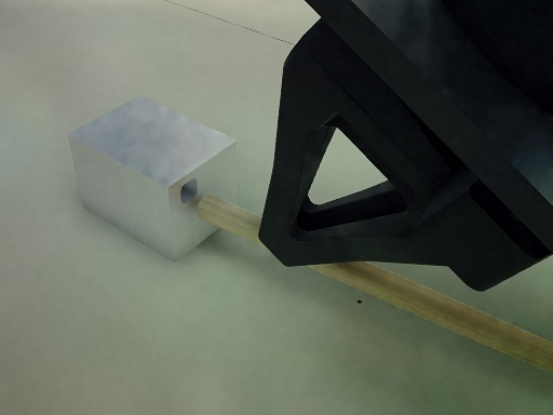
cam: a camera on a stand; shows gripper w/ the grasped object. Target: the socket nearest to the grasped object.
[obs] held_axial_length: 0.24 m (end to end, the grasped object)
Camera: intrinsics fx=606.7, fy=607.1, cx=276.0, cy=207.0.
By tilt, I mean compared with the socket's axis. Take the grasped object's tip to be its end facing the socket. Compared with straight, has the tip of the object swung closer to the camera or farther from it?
closer
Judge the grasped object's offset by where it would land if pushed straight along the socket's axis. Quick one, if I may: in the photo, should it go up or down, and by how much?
Up, 2 mm
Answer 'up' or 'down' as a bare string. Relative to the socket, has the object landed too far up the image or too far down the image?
down
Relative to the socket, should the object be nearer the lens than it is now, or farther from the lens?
Nearer
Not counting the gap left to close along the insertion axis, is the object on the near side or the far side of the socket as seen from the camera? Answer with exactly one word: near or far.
far
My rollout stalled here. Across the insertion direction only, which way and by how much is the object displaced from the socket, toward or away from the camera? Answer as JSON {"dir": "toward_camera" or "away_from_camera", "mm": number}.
{"dir": "away_from_camera", "mm": 8}
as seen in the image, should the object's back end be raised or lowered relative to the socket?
it should be lowered.
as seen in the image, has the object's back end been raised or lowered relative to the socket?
it's been raised.
